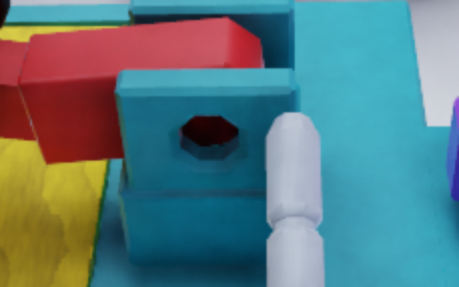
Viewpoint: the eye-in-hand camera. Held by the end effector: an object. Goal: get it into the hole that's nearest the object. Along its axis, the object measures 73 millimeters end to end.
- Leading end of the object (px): [292, 120]
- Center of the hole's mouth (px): [209, 143]
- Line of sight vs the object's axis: 56.6°
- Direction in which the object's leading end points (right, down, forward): [-0.01, -0.88, 0.48]
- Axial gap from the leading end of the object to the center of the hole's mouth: 4 mm
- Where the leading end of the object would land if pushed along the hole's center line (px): [292, 104]

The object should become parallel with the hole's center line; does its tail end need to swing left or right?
Left

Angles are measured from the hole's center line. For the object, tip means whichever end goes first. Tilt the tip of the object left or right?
Right

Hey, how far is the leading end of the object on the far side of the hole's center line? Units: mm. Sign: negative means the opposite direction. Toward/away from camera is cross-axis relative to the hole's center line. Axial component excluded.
-9

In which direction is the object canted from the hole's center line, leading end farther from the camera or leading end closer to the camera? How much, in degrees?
Closer, 15.6°
